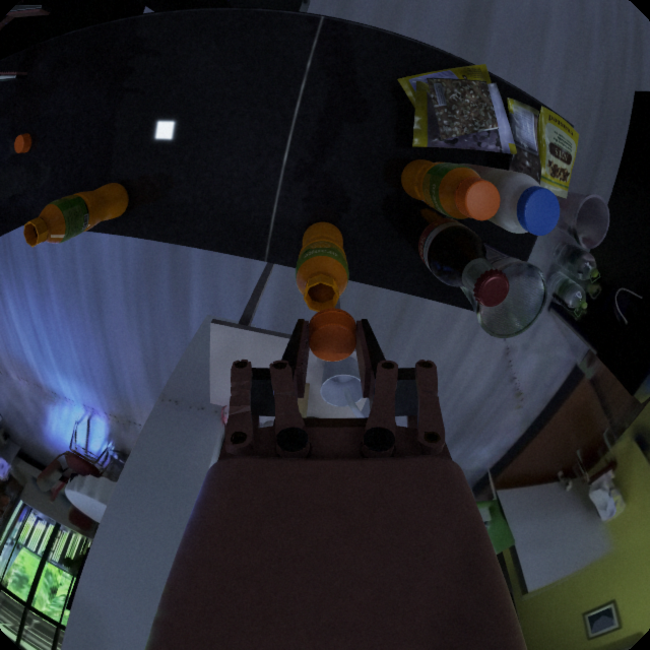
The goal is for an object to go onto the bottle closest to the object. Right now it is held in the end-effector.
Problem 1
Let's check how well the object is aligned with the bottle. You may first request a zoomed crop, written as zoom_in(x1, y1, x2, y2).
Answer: zoom_in(280, 250, 400, 370)
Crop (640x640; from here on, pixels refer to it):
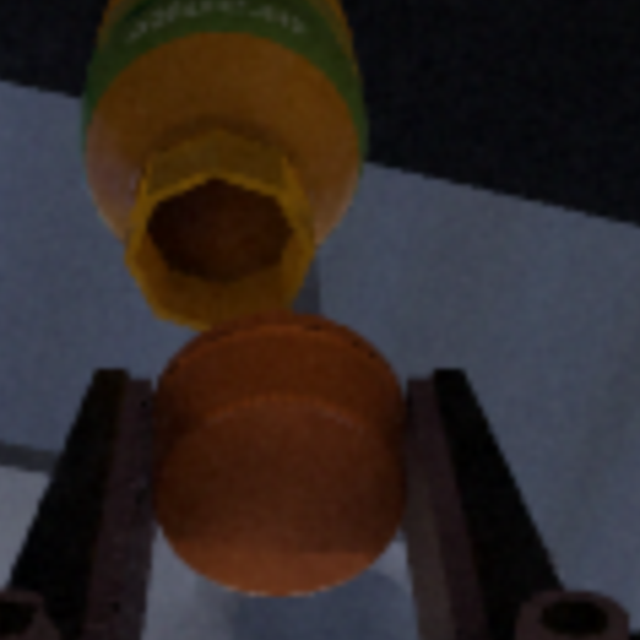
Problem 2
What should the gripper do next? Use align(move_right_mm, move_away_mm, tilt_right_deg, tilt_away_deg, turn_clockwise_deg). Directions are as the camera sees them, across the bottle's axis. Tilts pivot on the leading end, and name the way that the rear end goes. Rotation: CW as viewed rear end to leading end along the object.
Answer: align(-7.5, -7.0, 0, -3, 0)
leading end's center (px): (277,419)
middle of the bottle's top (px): (219,255)
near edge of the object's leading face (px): (278,310)
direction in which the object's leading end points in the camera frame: [0.00, -0.57, 0.82]
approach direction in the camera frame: [0.00, -0.52, 0.85]
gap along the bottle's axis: 32 mm
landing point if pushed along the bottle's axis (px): (273,299)
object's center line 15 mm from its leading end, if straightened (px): (280,488)
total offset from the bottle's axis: 10 mm
